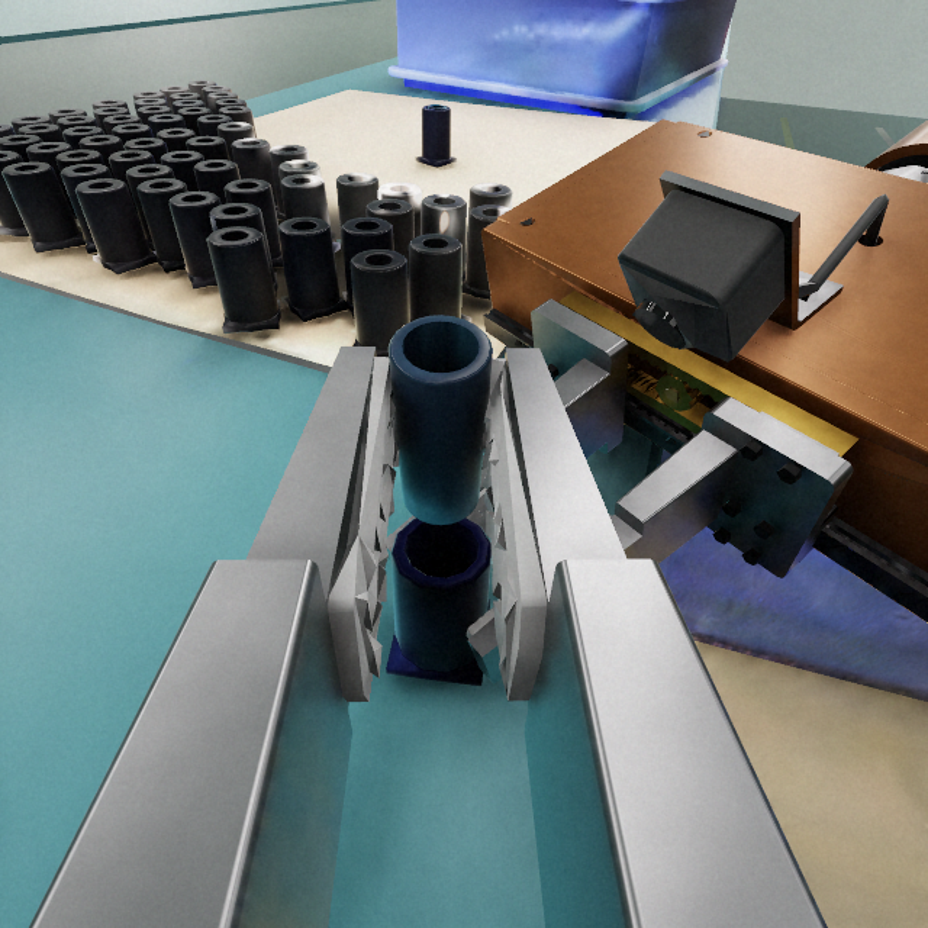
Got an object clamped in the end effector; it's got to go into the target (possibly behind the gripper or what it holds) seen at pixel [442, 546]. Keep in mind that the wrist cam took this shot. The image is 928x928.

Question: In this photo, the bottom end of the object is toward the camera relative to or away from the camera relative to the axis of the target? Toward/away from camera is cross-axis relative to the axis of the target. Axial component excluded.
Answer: toward
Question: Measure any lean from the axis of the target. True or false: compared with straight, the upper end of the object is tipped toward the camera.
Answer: True
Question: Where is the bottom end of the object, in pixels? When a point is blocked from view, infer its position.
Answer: (440, 493)
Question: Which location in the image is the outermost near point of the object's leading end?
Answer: (440, 526)
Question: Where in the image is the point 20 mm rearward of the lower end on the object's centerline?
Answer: (440, 409)
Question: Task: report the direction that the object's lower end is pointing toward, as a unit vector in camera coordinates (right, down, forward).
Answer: [-0.03, 0.61, 0.79]
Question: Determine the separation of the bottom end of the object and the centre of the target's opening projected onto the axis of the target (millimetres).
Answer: 18 mm
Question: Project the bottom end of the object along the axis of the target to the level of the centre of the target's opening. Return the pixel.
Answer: (439, 564)
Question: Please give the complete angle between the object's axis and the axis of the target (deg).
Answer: 11 deg
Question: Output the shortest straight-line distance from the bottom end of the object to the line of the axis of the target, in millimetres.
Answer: 4 mm
